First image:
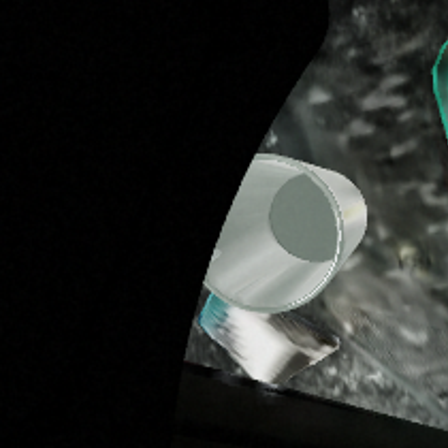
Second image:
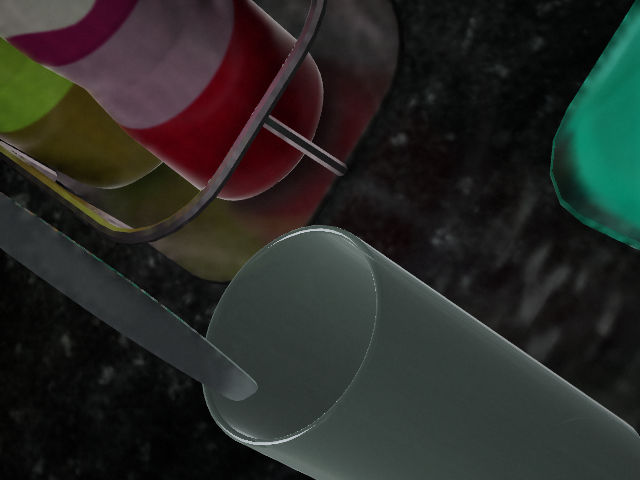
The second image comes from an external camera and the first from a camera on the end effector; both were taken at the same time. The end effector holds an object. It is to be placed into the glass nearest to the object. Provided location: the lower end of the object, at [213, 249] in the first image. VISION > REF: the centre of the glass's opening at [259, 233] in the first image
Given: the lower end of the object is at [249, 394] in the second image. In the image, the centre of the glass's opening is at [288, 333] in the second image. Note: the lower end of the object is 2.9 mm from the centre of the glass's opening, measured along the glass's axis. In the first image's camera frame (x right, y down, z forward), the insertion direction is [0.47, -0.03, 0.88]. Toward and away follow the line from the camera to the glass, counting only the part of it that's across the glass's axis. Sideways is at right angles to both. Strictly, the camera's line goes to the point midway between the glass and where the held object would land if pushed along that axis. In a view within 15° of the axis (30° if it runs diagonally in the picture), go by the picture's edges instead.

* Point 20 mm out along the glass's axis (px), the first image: [246, 238]
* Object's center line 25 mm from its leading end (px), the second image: [191, 356]
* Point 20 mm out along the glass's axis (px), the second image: [242, 307]
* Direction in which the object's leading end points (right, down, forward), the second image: [0.62, 0.46, 0.63]
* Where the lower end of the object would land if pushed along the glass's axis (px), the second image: [256, 398]
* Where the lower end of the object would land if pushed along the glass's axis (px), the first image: [215, 248]
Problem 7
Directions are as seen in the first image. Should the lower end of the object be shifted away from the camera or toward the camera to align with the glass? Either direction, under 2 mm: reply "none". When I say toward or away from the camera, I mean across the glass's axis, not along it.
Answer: Toward
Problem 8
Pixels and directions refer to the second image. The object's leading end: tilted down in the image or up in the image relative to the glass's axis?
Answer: Down
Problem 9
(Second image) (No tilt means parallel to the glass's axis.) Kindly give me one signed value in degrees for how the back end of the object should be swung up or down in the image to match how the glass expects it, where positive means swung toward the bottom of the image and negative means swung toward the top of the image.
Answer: +4.4°
